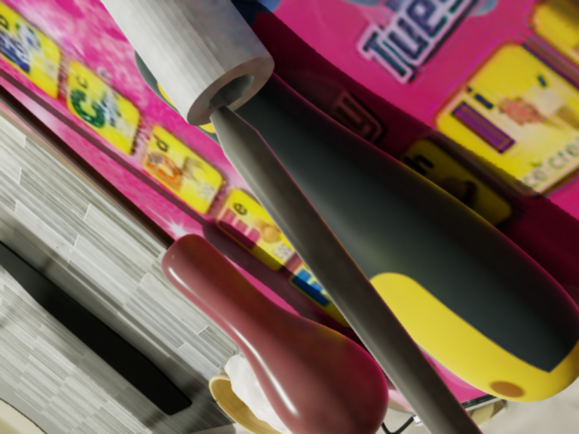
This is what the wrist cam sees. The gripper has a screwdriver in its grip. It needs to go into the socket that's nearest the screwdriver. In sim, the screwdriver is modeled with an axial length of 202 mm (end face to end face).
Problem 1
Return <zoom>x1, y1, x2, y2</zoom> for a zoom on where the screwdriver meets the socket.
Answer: <zoom>120, 50, 320, 250</zoom>
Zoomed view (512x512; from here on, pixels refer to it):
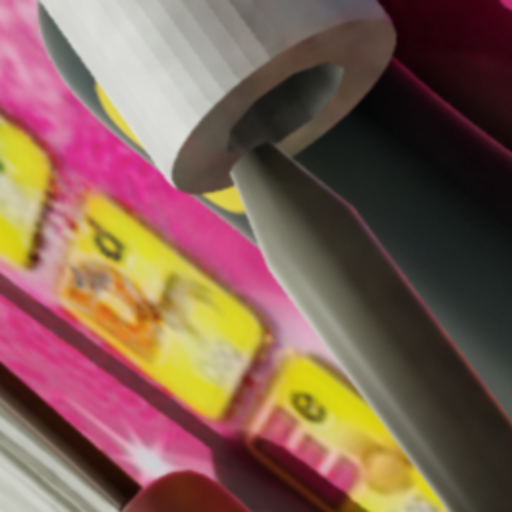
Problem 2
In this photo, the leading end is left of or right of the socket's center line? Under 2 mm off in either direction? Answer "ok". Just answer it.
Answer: left
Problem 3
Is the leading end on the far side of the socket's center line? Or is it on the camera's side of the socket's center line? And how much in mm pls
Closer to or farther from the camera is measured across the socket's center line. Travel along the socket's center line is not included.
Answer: 0 mm
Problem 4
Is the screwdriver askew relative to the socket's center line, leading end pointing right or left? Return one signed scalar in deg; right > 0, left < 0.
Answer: -1
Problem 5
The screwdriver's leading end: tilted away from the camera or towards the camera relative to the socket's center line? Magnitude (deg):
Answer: 4° towards
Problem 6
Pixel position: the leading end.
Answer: (251, 158)
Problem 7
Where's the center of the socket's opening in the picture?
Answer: (285, 109)
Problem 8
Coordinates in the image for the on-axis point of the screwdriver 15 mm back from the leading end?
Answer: (396, 353)
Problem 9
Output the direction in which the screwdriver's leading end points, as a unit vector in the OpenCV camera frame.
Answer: [-0.59, -0.80, 0.07]
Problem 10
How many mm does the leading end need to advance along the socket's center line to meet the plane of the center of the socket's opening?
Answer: 1 mm
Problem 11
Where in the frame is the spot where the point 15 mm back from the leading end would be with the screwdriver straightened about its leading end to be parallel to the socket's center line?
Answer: (391, 353)
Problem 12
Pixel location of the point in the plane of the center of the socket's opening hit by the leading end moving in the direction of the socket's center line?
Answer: (241, 144)
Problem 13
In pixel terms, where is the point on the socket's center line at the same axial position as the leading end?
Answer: (295, 122)
